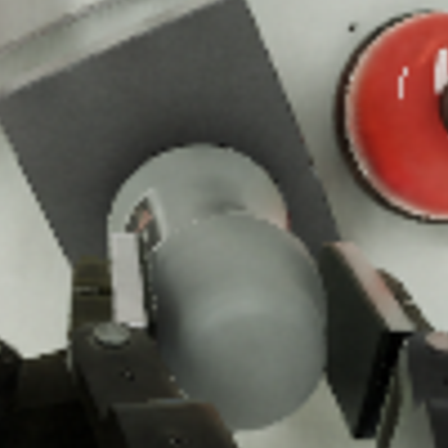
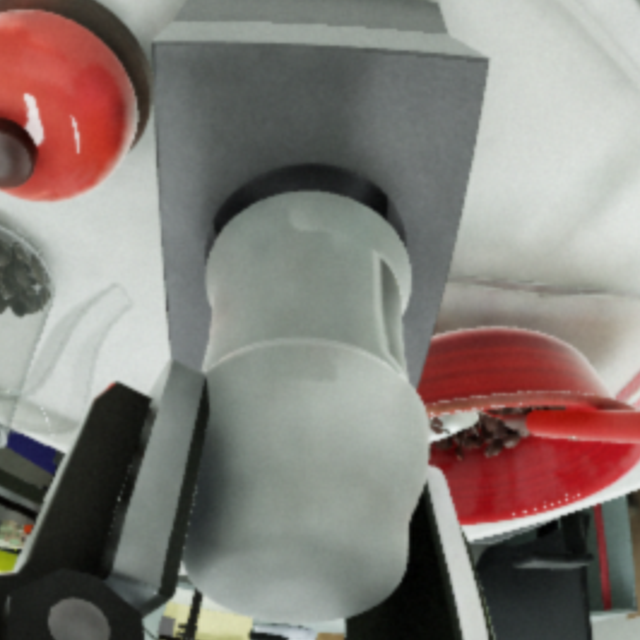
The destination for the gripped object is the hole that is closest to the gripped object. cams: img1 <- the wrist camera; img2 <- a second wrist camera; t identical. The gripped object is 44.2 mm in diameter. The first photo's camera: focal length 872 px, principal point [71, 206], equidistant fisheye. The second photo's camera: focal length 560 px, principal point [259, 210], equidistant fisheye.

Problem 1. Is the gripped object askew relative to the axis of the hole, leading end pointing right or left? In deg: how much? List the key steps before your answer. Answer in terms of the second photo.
Leading end at [308, 282]
50 mm back along its center line: [300, 466]
If it were straight, that would be at [332, 471]
The difference has a component of 31.1 px left
At about 6.81 px/mm, that's 31.1 / 6.81 = 4.6 mm
Its rear end leans asin(4.6 / 50) = 5° that way, so its leading end points right
Answer: Right, 5 degrees
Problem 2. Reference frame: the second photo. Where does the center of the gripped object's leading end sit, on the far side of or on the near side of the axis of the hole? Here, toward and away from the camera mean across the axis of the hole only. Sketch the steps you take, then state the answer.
The second photo: leading end at [308, 282], hole at [306, 257]
The first photo: leading end at [197, 232], hole at [200, 230]
Let g be the gap along the axis, d the offset away from the second photo's camera, and s the offset to the right in the second photo
s ≈ -0.4 mm
In the second photo it looks 5.4 mm out along the axis: 0.54 g + 0.84 d = 5.4
In the first photo it looks 0.3 mm out along the axis: 0.35 g - 0.83 d + 0.43 s = 0.3
Solving: g = 6.6 mm, d = 2.2 mm
Answer: Far side
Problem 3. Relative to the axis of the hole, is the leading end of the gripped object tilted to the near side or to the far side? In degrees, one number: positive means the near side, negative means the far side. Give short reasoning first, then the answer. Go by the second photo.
Leading end at [308, 282]
50 mm back along its center line: [300, 466]
If it were straight, that would be at [332, 471]
The difference has a component of 7.7 px to the near side
At about 3.81 px/mm, that's 7.7 / 3.81 = 2.0 mm
Its rear end leans asin(2.0 / 50) = 2° that way, so its leading end points to the far side
Answer: -2
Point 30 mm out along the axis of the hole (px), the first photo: [205, 278]
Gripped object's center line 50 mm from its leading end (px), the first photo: [231, 319]
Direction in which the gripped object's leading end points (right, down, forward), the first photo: [0.00, -0.31, 0.95]
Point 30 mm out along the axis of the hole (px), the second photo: [318, 345]
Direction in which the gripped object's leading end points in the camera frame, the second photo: [0.09, -0.44, 0.89]
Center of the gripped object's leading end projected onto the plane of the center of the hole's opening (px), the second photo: [306, 265]
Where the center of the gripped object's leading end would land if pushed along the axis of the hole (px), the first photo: [196, 223]
